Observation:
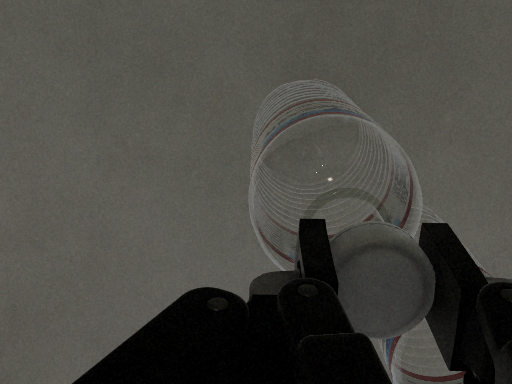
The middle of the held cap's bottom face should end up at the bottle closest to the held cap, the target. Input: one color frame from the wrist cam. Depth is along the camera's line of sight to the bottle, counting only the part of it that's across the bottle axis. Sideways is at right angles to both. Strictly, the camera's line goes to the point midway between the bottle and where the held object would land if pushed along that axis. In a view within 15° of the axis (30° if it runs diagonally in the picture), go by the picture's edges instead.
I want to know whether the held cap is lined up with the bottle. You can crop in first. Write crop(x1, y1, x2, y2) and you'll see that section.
crop(280, 140, 500, 360)
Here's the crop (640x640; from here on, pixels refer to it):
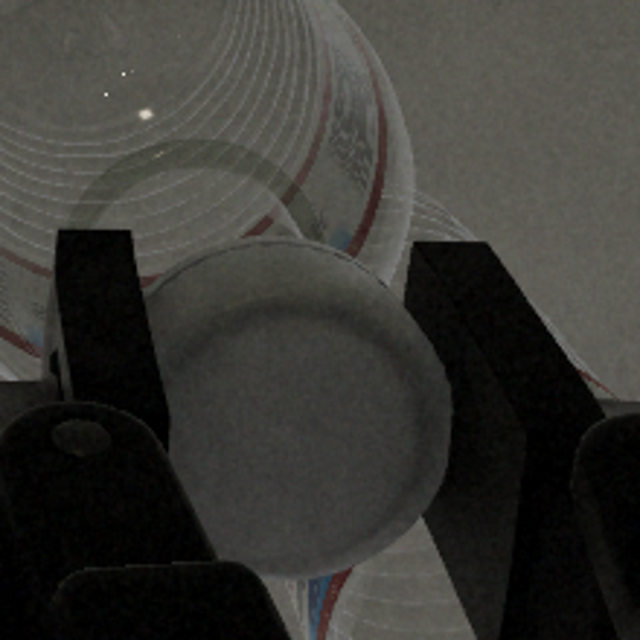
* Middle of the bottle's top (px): [192, 272]
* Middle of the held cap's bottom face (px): [263, 380]
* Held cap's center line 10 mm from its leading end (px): [283, 418]
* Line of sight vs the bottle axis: 22°
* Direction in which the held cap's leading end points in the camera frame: [0.01, -0.20, 0.98]
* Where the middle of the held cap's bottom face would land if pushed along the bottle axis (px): [214, 266]
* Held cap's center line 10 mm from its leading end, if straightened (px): [283, 427]

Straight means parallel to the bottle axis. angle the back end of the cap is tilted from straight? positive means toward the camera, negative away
+4°
